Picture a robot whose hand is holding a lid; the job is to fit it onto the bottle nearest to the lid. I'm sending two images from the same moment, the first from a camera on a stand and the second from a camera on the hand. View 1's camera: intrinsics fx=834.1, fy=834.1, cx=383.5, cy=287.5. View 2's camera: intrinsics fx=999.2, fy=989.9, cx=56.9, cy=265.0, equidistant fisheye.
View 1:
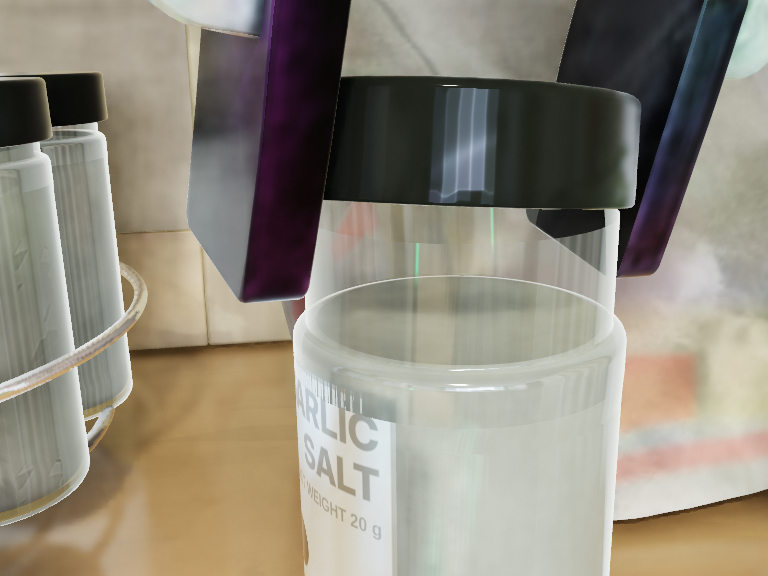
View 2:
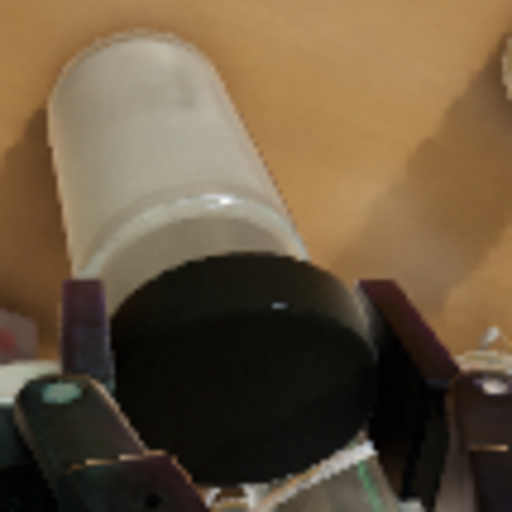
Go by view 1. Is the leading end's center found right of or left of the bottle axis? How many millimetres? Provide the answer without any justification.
left, 1.8 mm

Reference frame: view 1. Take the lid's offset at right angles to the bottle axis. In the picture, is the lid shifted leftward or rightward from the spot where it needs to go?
It's shifted leftward.

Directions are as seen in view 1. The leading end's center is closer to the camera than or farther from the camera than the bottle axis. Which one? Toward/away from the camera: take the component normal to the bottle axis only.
closer

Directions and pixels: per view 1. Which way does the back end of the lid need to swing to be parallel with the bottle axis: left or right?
left

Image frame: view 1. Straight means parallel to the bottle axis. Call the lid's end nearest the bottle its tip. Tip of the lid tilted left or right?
Left

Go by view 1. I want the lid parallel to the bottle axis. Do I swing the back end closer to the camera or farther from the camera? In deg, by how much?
closer, 8 deg

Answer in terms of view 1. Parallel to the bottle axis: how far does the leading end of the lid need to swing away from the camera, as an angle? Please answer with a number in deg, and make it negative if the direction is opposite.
8
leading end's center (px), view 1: (443, 198)
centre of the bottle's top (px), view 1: (457, 313)
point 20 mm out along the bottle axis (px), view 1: (458, 160)
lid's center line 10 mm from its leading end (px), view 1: (447, 115)
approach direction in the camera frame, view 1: [0.02, 0.96, 0.28]
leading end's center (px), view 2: (235, 352)
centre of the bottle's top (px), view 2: (198, 301)
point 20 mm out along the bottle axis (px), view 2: (222, 376)
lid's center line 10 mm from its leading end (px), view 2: (241, 397)
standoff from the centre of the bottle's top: 15.7 mm
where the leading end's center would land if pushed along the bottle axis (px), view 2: (215, 295)
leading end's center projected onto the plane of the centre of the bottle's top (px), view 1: (442, 319)
